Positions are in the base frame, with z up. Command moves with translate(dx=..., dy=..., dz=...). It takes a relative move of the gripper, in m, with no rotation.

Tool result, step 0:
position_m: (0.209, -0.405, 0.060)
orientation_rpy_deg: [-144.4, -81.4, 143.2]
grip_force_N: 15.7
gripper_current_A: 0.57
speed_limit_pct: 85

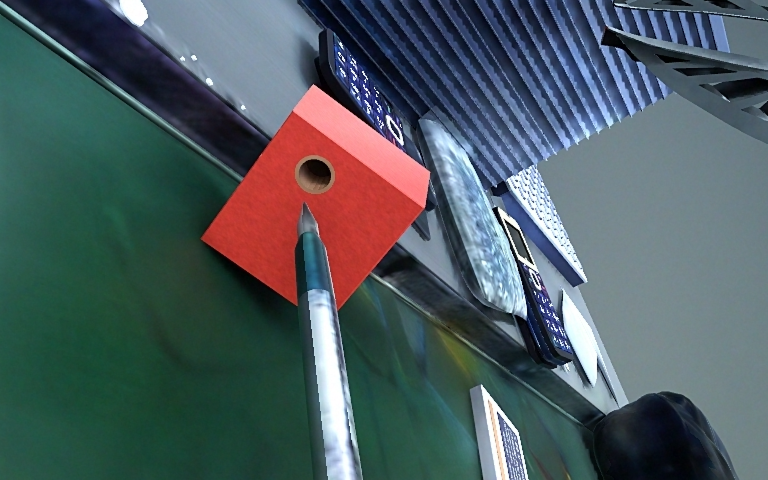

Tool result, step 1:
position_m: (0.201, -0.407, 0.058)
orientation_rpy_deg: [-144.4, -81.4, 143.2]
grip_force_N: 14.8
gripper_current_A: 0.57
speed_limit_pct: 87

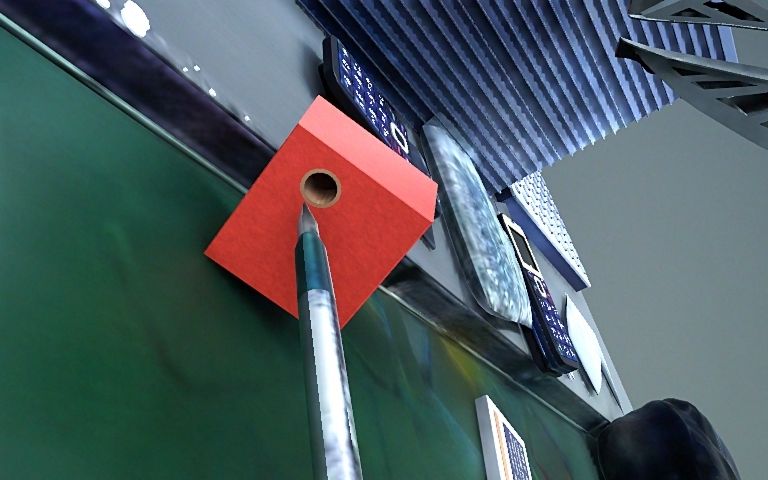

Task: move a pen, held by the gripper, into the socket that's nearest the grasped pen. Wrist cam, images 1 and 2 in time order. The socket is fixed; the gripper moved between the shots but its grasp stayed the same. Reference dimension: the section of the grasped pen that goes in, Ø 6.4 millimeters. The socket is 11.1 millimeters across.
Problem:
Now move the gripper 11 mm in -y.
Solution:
translate(dx=0.000, dy=-0.011, dz=0.000)
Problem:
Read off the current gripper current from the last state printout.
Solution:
0.57 A
